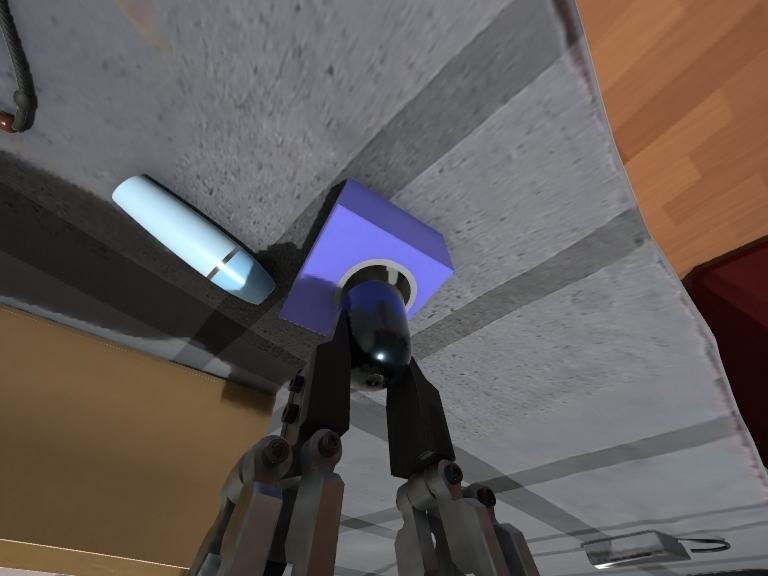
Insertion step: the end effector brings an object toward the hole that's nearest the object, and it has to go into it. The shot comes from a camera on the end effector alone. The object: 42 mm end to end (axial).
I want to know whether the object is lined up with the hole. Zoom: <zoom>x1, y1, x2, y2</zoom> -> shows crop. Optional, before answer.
<zoom>250, 230, 420, 400</zoom>
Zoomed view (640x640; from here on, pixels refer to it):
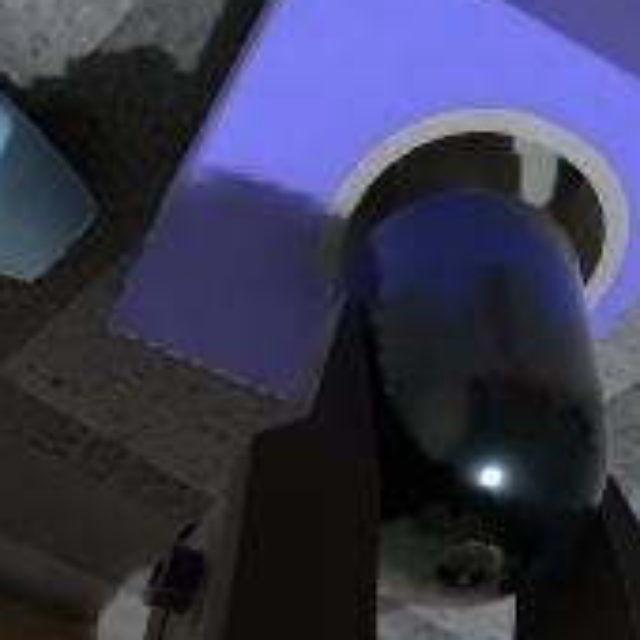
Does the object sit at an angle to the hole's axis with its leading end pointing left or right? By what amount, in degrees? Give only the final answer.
Left, 6°
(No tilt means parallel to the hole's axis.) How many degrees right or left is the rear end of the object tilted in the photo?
6° right.
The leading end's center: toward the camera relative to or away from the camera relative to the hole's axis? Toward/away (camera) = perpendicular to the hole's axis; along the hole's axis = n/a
Away
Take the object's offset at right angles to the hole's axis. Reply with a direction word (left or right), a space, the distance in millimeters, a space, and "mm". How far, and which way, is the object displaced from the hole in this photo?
left 1.8 mm
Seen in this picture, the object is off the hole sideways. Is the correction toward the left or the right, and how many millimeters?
Toward the right, 1.8 mm
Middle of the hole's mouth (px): [470, 251]
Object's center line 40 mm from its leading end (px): [468, 552]
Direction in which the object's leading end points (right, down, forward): [-0.08, -0.61, 0.79]
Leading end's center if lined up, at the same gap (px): [467, 288]
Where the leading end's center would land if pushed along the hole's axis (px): [456, 260]
